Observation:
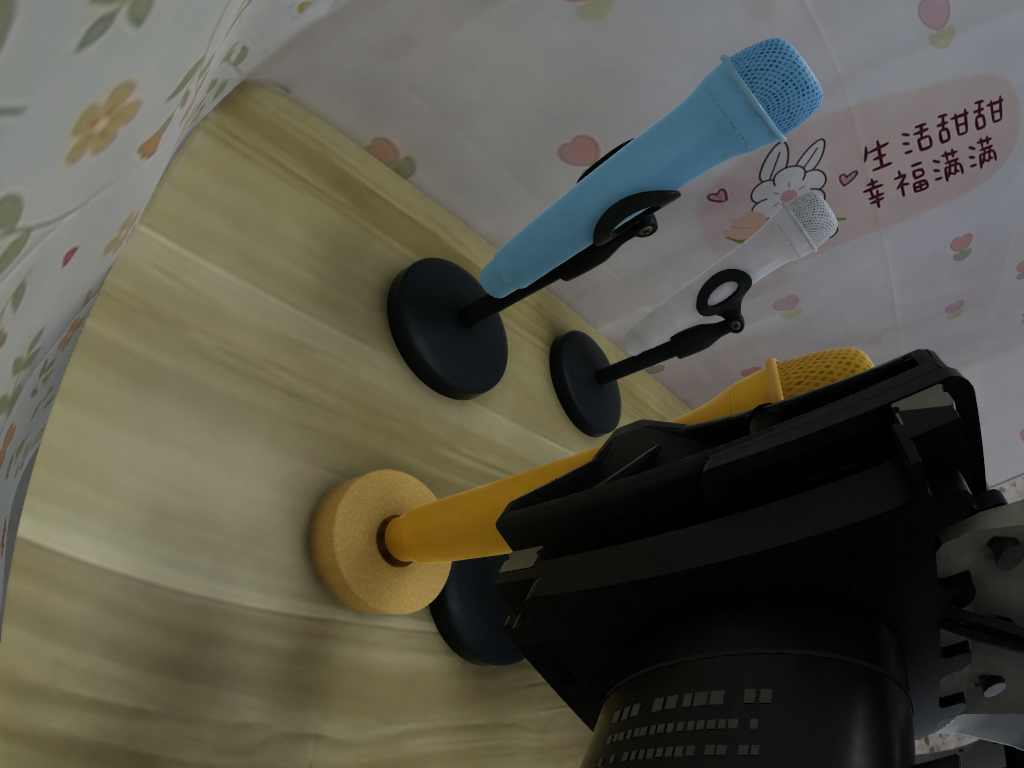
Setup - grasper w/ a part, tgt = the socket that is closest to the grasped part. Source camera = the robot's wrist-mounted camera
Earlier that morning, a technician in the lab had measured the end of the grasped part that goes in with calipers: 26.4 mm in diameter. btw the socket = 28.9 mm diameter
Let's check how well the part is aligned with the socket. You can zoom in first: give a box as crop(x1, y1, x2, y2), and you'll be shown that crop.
crop(320, 440, 520, 640)
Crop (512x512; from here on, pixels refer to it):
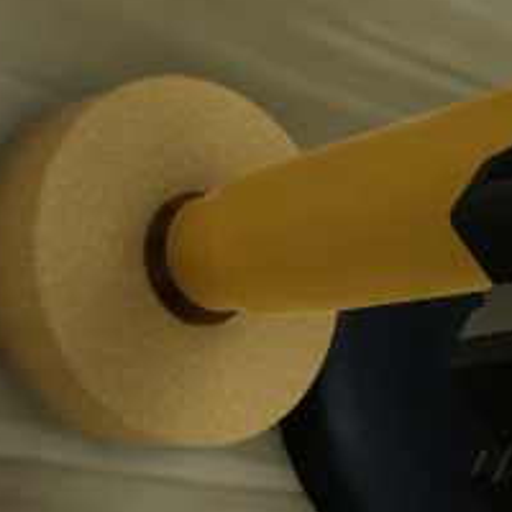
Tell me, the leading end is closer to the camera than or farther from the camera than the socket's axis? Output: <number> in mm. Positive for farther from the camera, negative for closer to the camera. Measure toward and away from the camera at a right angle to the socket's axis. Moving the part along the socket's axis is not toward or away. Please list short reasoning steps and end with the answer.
Leading end at (211, 254), socket at (200, 258)
Gap along the axis ≈ 1.9 mm
Pushed straight in, it lands at (206, 255)
Its miss has a component of 6.1 px farther from the camera
Scale that way ≈ 3.76 px/mm
Offset = 6.1 / 3.76 = 1.6 mm
Final answer: 1.6
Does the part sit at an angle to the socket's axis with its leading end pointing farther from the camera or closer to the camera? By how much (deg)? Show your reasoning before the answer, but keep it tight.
If it were straight, the part would be seen about 37° from end-on
It's seen about 38° from end-on
Its tail end leans 38 - 37 = 1° farther from the camera, so its leading end points closer to the camera
Final answer: 1° closer
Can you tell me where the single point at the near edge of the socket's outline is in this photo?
(145, 268)
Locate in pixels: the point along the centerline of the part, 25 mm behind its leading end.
(288, 238)
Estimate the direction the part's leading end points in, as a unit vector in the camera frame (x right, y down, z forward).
[-0.75, 0.34, 0.57]
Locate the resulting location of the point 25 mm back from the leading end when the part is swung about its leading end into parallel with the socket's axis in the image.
(287, 240)
